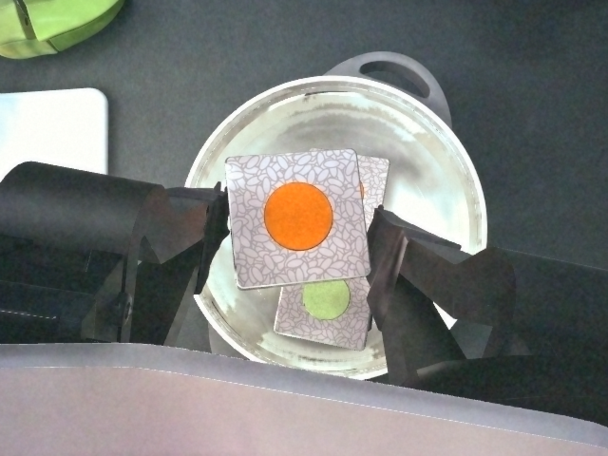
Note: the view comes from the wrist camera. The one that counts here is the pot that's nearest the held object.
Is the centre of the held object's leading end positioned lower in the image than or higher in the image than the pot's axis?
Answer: Lower

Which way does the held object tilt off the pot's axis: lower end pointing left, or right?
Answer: Left

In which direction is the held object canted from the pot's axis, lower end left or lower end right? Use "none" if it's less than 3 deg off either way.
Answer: Left

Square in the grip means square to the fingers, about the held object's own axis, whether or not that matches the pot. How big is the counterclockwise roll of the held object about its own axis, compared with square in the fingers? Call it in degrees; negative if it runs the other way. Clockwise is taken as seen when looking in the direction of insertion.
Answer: 16.3

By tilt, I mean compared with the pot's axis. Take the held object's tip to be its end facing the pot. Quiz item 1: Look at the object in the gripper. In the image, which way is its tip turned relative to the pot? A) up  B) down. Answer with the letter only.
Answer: B

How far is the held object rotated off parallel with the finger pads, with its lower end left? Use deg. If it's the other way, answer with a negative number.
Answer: 1.6

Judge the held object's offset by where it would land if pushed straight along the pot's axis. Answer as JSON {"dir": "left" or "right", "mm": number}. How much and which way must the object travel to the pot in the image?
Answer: {"dir": "right", "mm": 10.5}

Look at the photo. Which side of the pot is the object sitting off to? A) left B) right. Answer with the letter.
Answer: A

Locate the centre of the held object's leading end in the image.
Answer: (290, 227)

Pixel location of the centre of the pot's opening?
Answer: (328, 224)

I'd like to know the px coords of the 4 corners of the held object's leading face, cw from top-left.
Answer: (225, 175), (340, 167), (354, 279), (236, 292)

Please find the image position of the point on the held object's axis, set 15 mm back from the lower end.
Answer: (296, 221)

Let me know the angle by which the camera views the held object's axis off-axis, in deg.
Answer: 9.7

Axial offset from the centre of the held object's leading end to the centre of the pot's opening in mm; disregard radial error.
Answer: Can't tell exactly when looking along the axis: roughly 28 to 49 mm. A side view would help.

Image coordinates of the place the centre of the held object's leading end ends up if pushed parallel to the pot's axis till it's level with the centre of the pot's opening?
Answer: (300, 236)

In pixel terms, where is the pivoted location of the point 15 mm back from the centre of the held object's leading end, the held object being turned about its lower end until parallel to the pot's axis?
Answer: (283, 222)

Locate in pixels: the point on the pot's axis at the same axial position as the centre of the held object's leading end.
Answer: (323, 213)
